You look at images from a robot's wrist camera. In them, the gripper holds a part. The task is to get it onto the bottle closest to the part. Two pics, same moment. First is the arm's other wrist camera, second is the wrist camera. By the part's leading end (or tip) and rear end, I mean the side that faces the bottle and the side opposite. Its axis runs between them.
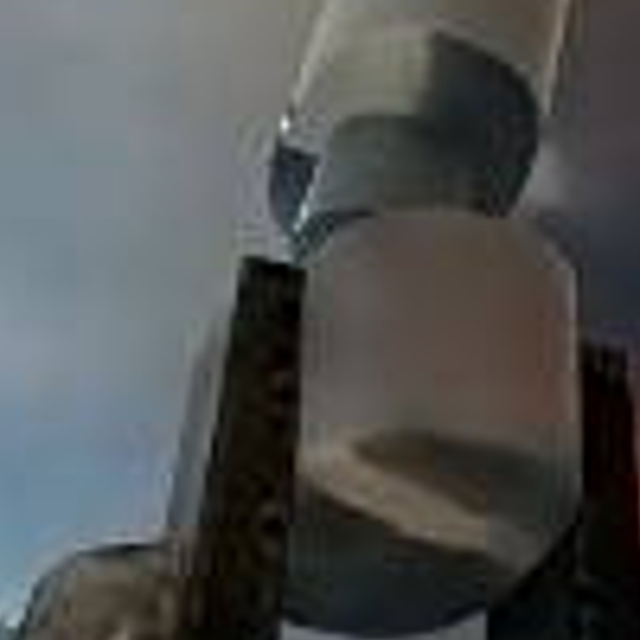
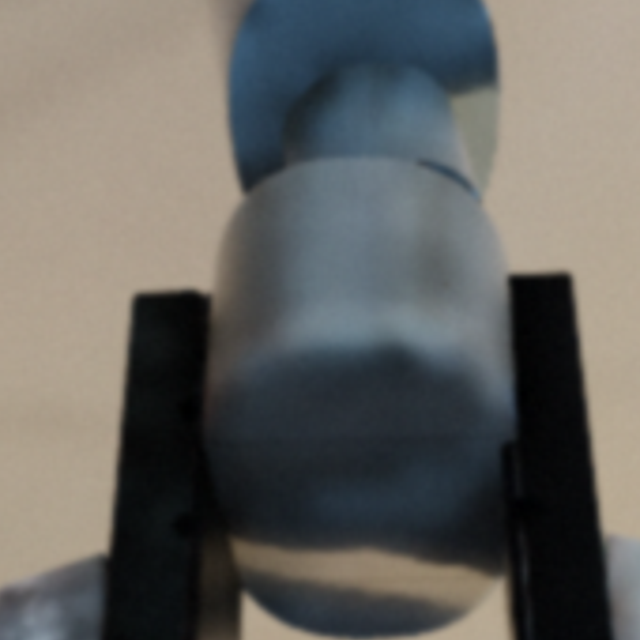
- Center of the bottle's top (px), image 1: x=370, y=266
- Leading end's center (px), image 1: x=404, y=334
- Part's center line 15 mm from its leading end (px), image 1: x=395, y=486
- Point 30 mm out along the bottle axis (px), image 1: x=293, y=538
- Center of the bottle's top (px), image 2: x=393, y=229
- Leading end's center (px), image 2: x=367, y=336
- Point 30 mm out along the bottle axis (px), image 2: x=460, y=481
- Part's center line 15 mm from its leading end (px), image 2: x=366, y=462
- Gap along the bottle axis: 9 mm
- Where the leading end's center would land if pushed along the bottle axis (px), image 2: x=350, y=266
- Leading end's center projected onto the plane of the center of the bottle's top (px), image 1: x=423, y=260

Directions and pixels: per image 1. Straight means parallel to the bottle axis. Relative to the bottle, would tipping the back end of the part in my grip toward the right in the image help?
No

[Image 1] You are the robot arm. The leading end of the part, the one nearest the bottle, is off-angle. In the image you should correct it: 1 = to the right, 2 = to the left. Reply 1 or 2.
1

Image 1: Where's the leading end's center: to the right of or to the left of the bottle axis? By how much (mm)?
5 mm right

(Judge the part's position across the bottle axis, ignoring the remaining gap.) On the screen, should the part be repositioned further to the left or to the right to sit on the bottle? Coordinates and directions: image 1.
It should be repositioned further to the left.

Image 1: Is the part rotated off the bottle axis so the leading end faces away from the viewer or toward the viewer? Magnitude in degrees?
4.8° toward

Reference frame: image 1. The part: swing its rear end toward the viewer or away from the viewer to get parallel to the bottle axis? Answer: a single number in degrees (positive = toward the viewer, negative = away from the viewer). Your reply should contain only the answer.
4.8

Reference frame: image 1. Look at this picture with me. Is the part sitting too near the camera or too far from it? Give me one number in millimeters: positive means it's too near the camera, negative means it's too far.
+3 mm

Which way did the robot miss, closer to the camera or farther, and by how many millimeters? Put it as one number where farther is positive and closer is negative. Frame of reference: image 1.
-3 mm

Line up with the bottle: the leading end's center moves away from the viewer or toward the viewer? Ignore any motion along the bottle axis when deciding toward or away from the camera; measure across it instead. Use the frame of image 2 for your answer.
Toward

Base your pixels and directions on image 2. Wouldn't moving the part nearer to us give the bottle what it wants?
Yes
